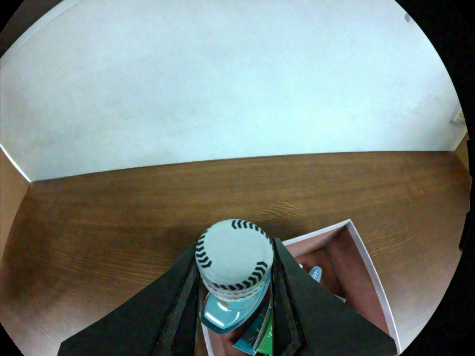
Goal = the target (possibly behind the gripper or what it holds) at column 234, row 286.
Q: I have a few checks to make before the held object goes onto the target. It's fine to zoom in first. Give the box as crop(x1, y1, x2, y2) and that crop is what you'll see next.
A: crop(180, 220, 300, 340)
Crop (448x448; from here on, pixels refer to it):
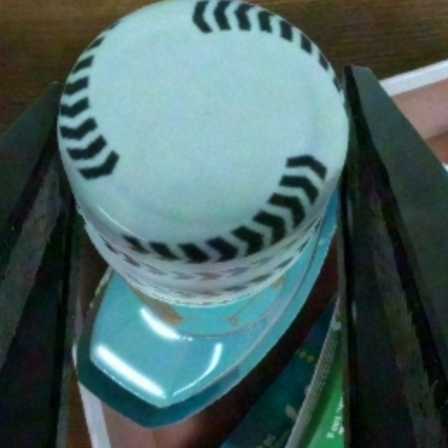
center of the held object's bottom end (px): [199, 200]
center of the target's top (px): [201, 247]
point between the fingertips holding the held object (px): [208, 112]
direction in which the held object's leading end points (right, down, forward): [-0.03, 0.70, 0.72]
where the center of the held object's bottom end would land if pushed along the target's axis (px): [202, 207]
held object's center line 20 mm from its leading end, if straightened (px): [189, 172]

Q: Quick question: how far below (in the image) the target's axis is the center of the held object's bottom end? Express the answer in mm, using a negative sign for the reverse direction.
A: -6.4

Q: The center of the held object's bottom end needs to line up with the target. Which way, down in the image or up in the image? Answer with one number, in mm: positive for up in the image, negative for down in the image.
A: -6.4

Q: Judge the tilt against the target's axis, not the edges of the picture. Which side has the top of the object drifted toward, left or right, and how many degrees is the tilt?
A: Right, 4.0°

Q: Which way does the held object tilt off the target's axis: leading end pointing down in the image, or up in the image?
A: down
